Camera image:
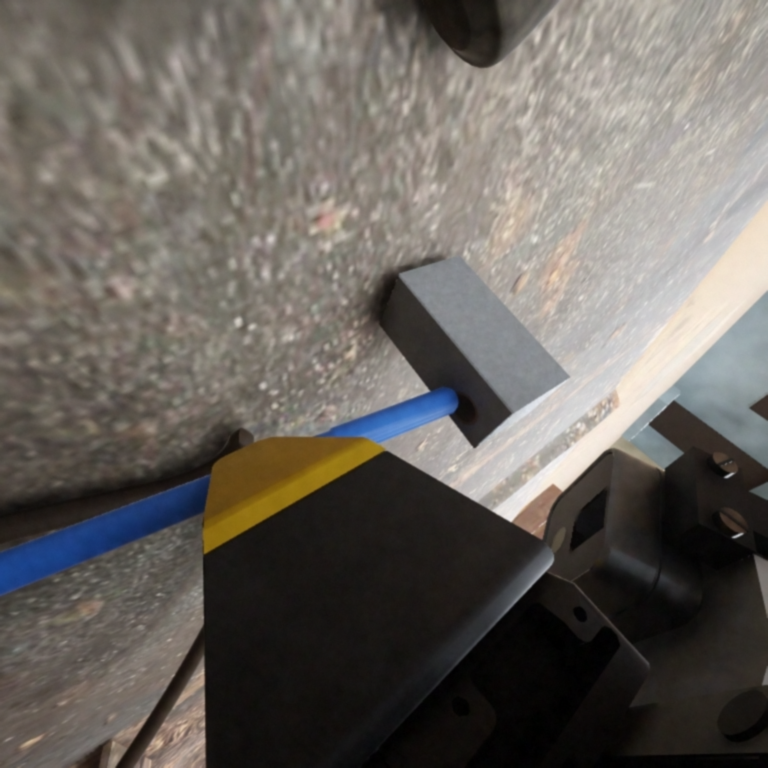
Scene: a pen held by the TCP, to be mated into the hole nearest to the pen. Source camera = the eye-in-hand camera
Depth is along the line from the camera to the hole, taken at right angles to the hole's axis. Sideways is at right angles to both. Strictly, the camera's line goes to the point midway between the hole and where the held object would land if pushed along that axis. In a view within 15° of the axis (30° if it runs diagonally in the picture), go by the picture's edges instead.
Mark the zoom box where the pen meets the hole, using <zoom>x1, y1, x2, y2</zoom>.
<zoom>370, 310, 520, 460</zoom>
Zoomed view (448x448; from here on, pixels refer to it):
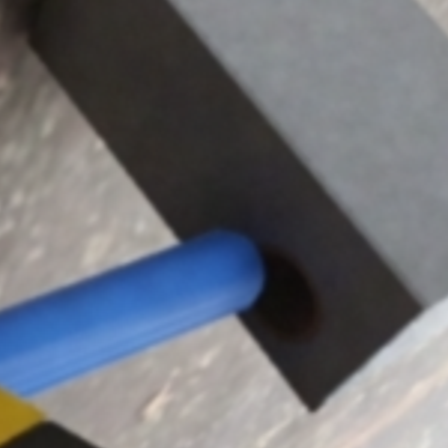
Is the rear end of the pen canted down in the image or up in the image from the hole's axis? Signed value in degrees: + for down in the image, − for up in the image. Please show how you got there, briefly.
Leading end at (243, 264)
20 mm back along its center line: (92, 322)
If it were straight, that would be at (103, 339)
The difference has a component of 20.6 px up in the image
At about 9.88 px/mm, that's 20.6 / 9.88 = 2.1 mm
Its rear end leans asin(2.1 / 20) = 6° that way, so its leading end points down in the image
=> -6
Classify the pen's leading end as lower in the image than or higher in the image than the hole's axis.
higher
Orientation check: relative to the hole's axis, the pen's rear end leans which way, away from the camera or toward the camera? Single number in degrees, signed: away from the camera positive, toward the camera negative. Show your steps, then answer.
If it were straight, the pen would be seen about 53° from end-on
It's seen about 55° from end-on
Its rear end leans 55 - 53 = 2° away from the camera, so its leading end points toward the camera
=> 2
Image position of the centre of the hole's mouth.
(280, 294)
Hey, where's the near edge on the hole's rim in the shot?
(306, 280)
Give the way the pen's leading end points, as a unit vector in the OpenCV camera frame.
[0.85, -0.28, 0.45]
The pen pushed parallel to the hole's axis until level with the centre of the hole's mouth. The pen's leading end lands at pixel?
(251, 259)
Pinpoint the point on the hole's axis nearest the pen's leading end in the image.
(272, 298)
